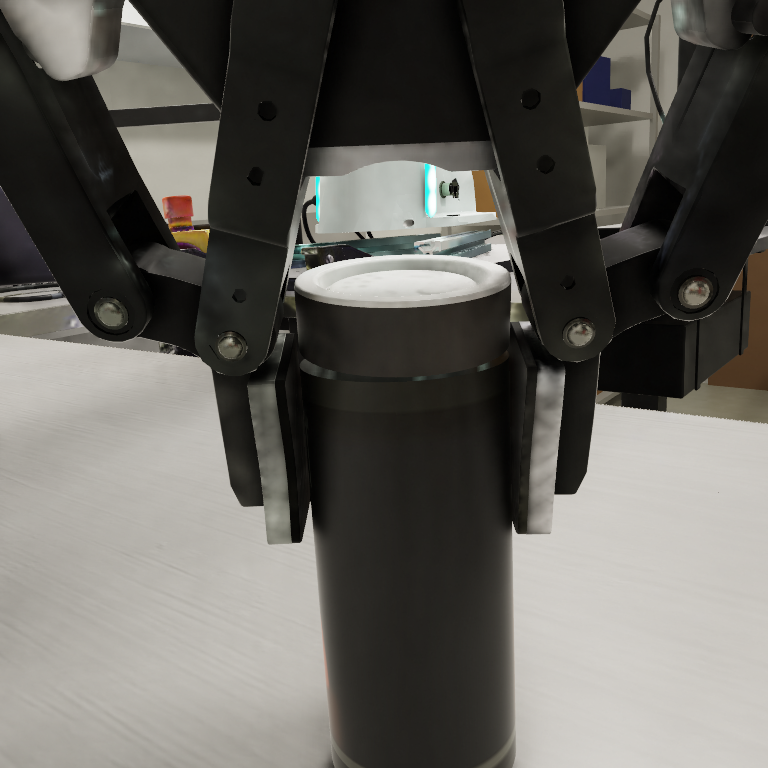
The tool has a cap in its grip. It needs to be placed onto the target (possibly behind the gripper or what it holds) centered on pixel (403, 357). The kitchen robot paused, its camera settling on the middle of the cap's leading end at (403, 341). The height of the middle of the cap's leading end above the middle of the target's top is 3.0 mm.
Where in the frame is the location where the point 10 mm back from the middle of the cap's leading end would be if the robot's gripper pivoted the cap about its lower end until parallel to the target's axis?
(401, 289)
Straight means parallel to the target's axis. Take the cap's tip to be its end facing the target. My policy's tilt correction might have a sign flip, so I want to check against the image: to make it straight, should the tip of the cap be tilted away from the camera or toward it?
The tip should be tilted toward the camera.
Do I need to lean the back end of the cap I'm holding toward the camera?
No.
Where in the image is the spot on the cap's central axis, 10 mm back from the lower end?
(402, 290)
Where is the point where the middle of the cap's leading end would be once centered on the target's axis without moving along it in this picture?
(402, 341)
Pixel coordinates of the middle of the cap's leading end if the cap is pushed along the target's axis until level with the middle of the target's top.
(404, 356)
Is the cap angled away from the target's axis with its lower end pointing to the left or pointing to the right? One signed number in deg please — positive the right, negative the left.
-1
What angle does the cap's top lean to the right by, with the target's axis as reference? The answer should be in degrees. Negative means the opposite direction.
1
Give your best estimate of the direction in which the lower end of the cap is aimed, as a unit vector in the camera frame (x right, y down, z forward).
[0.04, 0.93, 0.35]
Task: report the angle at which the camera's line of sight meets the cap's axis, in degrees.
73
